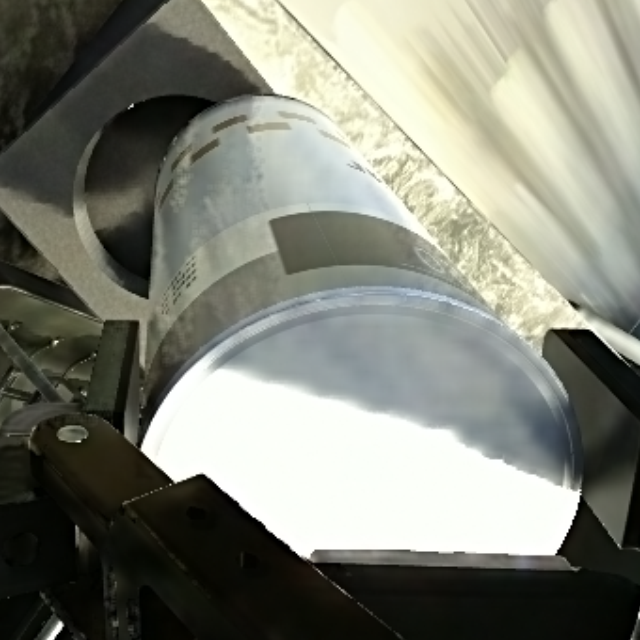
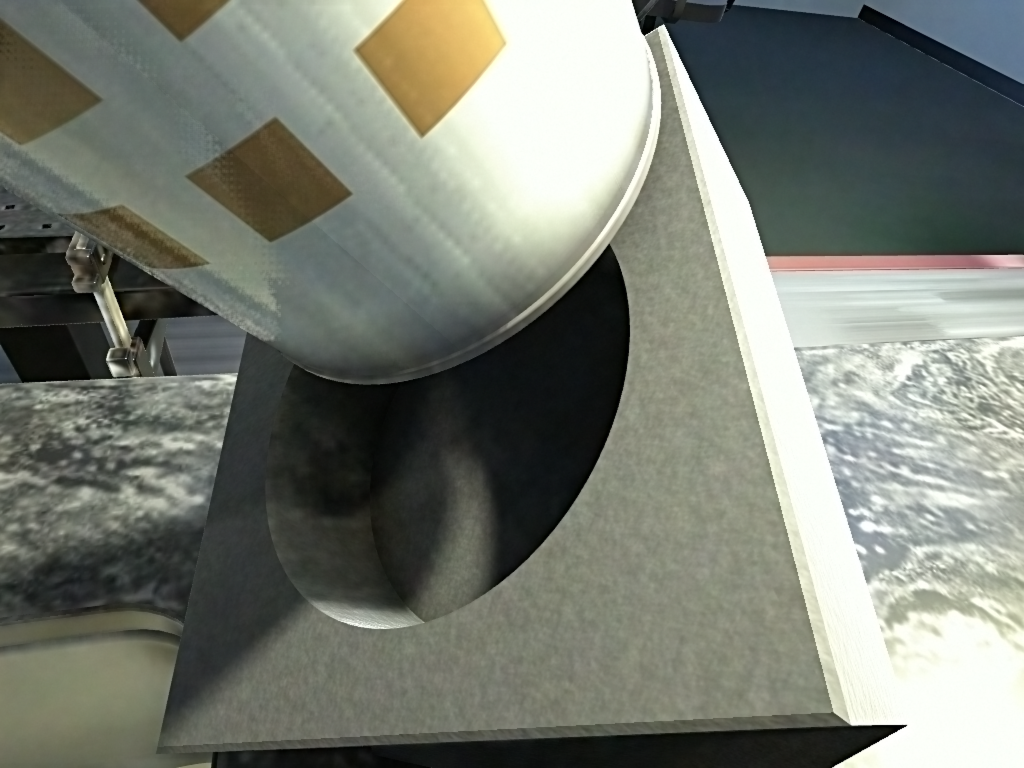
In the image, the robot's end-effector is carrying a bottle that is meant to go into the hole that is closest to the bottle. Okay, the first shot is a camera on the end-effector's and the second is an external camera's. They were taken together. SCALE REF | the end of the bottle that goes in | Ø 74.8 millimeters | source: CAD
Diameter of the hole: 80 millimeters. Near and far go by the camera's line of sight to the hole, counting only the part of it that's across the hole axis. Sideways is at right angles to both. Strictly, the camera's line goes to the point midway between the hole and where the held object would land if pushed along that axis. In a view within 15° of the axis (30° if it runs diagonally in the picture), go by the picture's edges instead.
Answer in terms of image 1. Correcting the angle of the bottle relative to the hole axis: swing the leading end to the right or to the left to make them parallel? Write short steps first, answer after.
Leading end at (258,199)
50 mm back along its center line: (273,245)
If it were straight, that would be at (264,222)
The difference has a component of 9.7 px to the right
At about 3.31 px/mm, that's 9.7 / 3.31 = 2.9 mm
Its rear end leans asin(2.9 / 50) = 3° that way, so its leading end points to the left
Answer: Right
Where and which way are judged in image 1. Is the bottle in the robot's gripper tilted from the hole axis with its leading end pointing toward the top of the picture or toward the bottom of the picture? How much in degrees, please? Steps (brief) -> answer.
Leading end at (258,199)
50 mm back along its center line: (273,245)
If it were straight, that would be at (264,222)
The difference has a component of 23.6 px toward the bottom of the picture
At about 3.25 px/mm, that's 23.6 / 3.25 = 7.3 mm
Its rear end leans asin(7.3 / 50) = 8° that way, so its leading end points toward the top of the picture
Answer: Up, 8°
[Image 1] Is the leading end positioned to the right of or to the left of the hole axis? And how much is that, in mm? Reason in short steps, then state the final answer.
Leading end at (258,199), hole at (176,202)
Gap along the axis ≈ 16.9 mm
Pushed straight in, it lands at (256,192)
Its miss has a component of 79.7 px to the right
Scale that way ≈ 2.63 px/mm
Offset = 79.7 / 2.63 = 30.3 mm
Answer: Right, 30.3 mm
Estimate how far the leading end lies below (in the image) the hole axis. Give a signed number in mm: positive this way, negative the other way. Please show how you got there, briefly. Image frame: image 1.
Leading end at (258,199), hole at (176,202)
Gap along the axis ≈ 16.9 mm
Pushed straight in, it lands at (256,192)
Its miss has a component of 10.9 px toward the top of the picture
Scale that way ≈ 2.63 px/mm
Offset = 10.9 / 2.63 = 4.1 mm
Answer: -4.1
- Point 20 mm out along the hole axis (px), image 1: (173,210)
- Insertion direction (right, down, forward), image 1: [0.07, -0.27, 0.96]
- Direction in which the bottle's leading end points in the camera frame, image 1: [0.01, -0.41, 0.91]
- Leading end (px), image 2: (430,172)
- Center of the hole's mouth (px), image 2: (416,382)
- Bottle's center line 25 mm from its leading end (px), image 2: (326,43)
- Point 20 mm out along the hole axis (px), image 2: (327,329)
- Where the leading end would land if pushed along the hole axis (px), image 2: (491,232)
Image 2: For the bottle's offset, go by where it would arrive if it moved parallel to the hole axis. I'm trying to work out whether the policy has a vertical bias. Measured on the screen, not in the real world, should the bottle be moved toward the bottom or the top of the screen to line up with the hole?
Bottom
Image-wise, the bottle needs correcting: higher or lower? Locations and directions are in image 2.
Lower
